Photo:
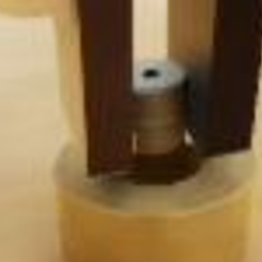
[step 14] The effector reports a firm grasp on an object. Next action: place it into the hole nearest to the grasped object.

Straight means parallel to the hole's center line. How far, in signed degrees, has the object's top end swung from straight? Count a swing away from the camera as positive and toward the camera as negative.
-6°
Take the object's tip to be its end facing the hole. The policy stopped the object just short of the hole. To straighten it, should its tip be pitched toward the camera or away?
Its tip should be pitched toward the camera.
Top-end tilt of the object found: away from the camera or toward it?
The top end is tilted 6° toward the camera.
